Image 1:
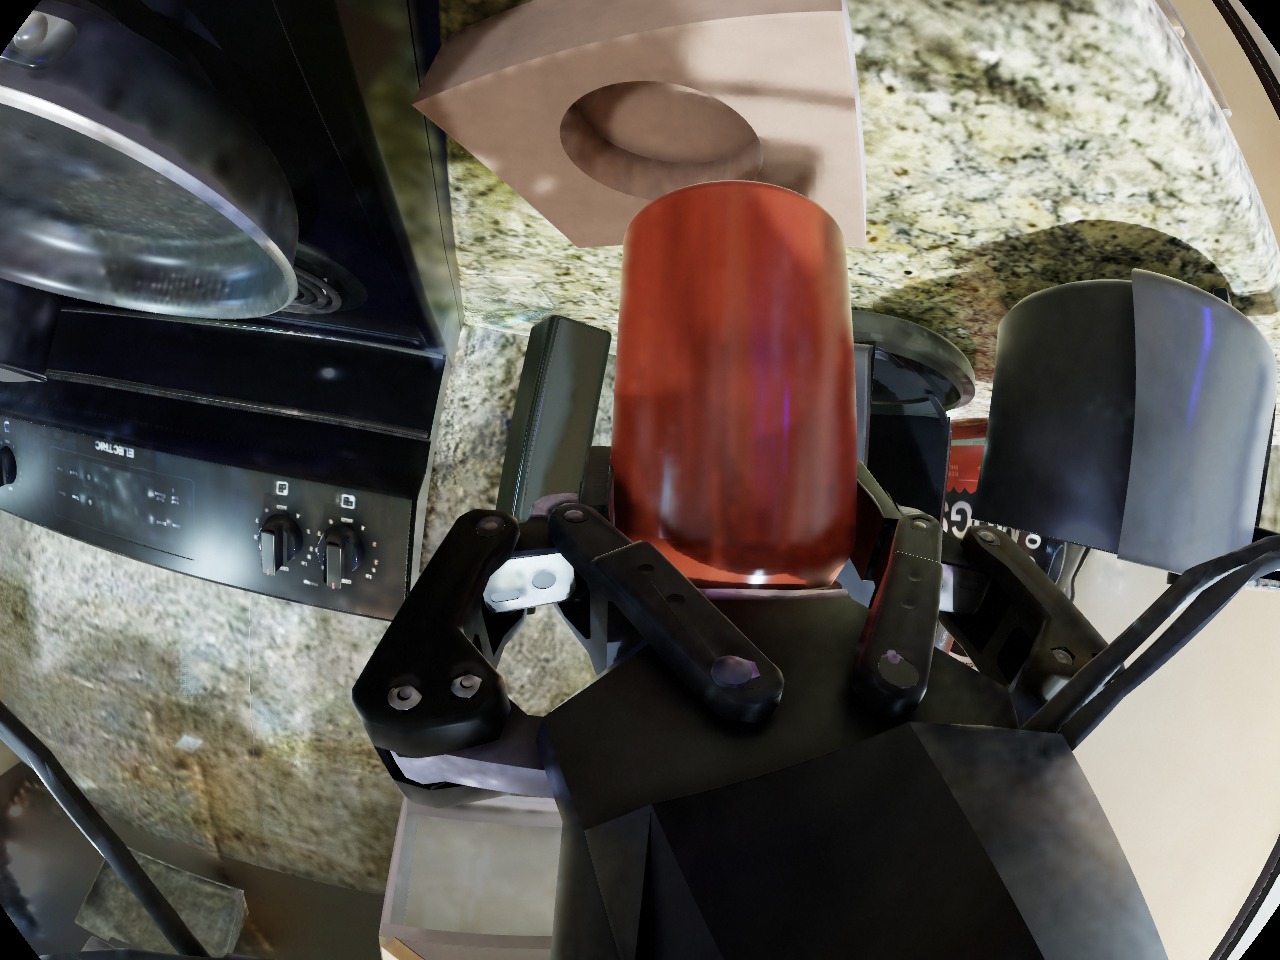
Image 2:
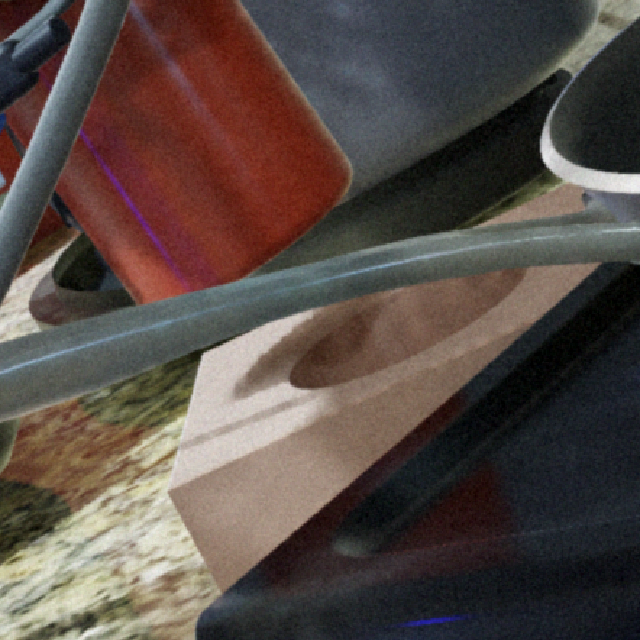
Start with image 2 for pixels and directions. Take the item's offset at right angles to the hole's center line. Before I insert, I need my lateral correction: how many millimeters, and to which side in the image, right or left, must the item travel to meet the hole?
29.0 mm, right

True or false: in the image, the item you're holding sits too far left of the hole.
True

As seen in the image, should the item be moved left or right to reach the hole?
Right

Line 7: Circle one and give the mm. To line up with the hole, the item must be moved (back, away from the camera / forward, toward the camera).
Forward, toward the camera, 10.5 mm

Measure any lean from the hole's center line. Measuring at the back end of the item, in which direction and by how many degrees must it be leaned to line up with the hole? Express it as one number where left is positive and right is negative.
-7°

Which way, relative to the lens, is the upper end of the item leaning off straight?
Away from the lens

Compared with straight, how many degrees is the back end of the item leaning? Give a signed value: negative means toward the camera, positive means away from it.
+2°
